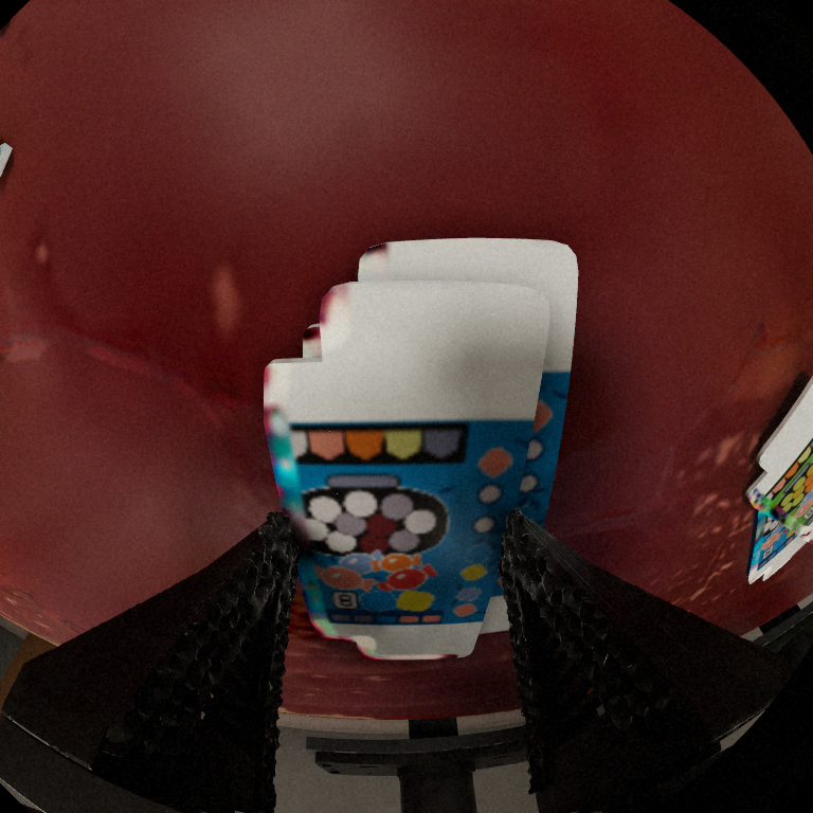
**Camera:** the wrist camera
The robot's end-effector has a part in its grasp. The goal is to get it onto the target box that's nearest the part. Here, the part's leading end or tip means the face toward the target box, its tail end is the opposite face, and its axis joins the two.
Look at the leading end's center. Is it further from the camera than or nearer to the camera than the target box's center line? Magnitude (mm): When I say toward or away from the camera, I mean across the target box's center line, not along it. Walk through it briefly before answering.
Leading end at [397, 541], target box at [442, 516]
Gap along the axis ≈ 1.0 mm
Pushed straight on, it lands at [397, 538]
Its miss has a component of 18.4 px further from the camera
Scale that way ≈ 2.61 px/mm
Offset = 18.4 / 2.61 = 7.0 mm
Final answer: Further, 7.0 mm
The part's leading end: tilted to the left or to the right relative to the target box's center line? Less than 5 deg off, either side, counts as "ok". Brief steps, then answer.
Leading end at [397, 541]
10 mm back along its center line: [398, 569]
If it were straight, that would be at [398, 569]
The difference has a component of 0.2 px to the left
At about 3.92 px/mm, that's 0.2 / 3.92 = 0.1 mm
Its tail end leans asin(0.1 / 10) = 1° that way, so its leading end points to the right
Final answer: ok
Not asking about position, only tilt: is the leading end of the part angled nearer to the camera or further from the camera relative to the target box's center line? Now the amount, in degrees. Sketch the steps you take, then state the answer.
If it were straight, the part would be seen about 46° from end-on
It's seen about 46° from end-on
Its tail end leans 46 - 46 = 0°
Final answer: 0 deg
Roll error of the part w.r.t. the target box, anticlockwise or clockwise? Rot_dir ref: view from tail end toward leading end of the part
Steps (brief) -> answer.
Across its leading end, its midline runs from [291, 537] to [503, 538]
Matched to the target box, that would run from [292, 543] to [504, 533]
So it's rolled about 4° clockwise
Final answer: Clockwise
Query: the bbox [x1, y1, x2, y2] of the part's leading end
[267, 280, 544, 653]
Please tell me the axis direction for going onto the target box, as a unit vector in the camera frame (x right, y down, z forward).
[-0.03, -0.44, 0.90]
